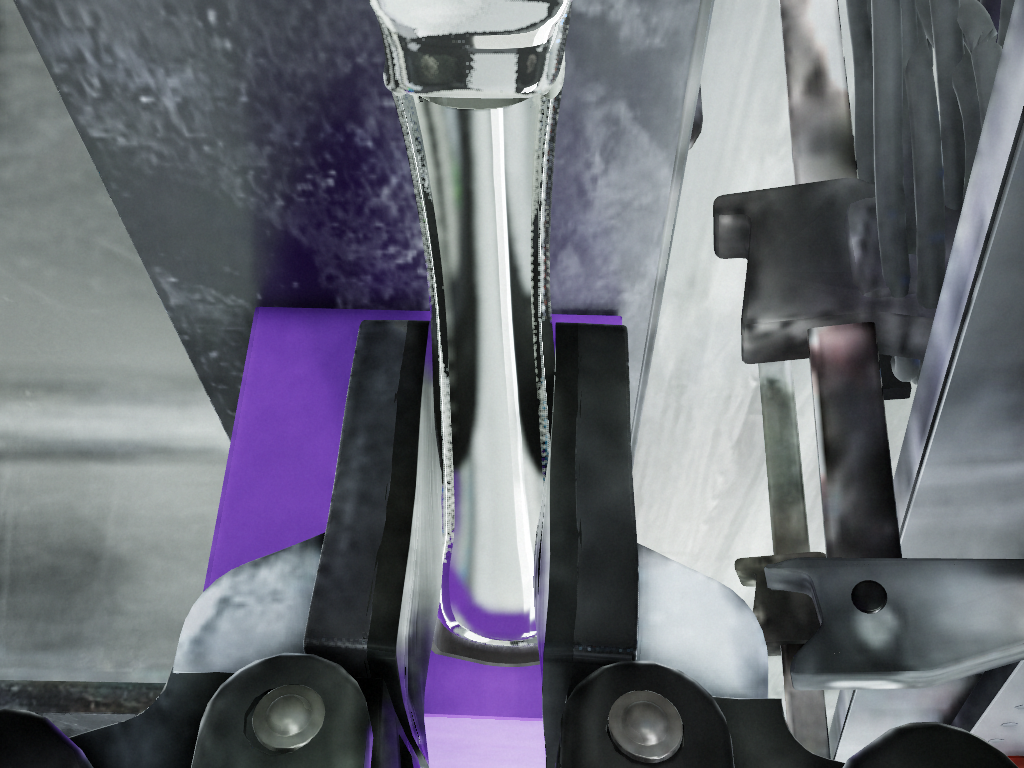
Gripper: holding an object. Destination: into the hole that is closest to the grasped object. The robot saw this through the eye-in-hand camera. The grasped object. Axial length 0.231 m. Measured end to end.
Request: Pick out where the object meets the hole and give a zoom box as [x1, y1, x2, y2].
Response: [310, 360, 710, 760]
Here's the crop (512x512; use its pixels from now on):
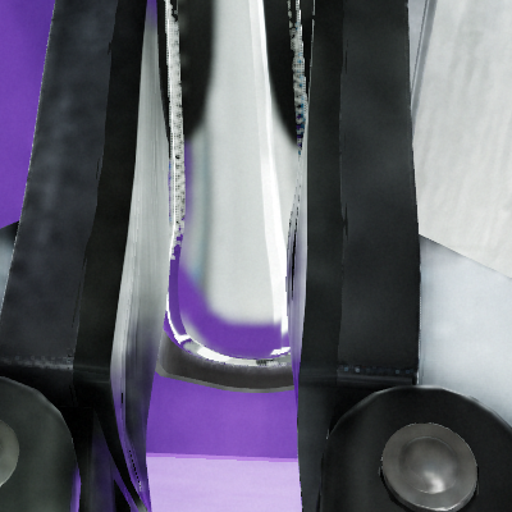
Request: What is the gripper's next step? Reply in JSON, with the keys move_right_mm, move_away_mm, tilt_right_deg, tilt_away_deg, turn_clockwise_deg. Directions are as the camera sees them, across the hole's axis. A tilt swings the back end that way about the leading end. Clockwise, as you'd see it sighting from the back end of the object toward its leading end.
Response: {"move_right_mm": -0.1, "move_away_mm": 0.1, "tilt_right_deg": -1, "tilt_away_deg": -1, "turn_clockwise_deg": 0}
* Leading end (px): (253, 336)
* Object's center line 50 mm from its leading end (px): (243, 135)
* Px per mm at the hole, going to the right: 8.7
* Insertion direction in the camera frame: [0.03, 0.49, 0.87]
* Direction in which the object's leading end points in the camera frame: [0.01, 0.52, 0.86]
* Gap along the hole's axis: 2 mm
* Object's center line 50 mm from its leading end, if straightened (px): (236, 150)
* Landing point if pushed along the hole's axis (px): (254, 342)
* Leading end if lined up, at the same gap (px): (252, 335)
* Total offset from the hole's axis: 0 mm
